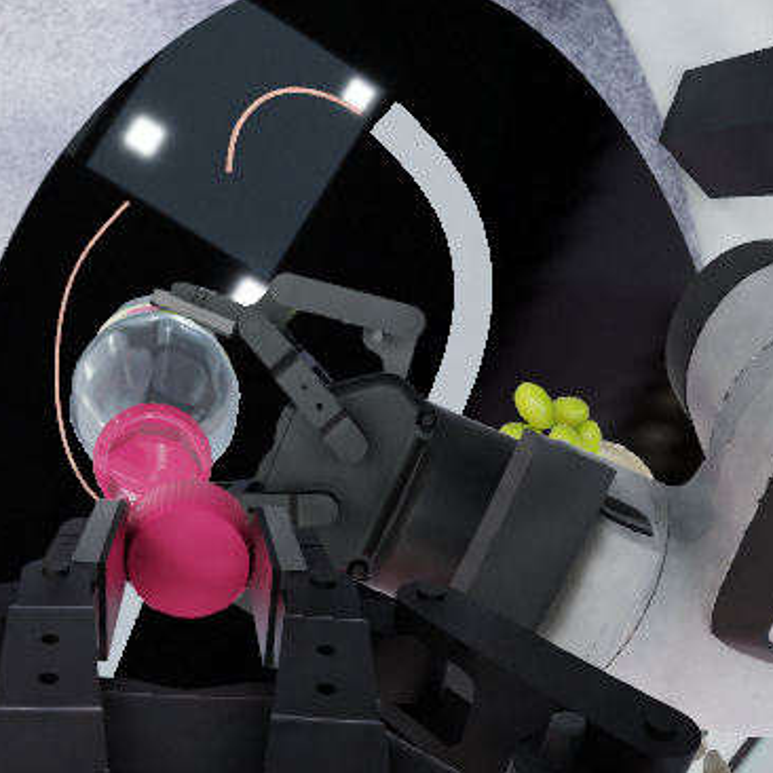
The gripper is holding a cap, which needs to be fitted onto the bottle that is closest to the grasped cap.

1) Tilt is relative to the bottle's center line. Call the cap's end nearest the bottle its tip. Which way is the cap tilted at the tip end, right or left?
Right
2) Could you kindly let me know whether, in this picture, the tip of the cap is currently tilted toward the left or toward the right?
The tip is tilted toward the right.
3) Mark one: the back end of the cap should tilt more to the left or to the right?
right
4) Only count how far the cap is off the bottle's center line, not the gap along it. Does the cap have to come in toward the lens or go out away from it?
in
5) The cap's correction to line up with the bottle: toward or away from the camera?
Toward
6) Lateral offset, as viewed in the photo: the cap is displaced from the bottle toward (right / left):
Right
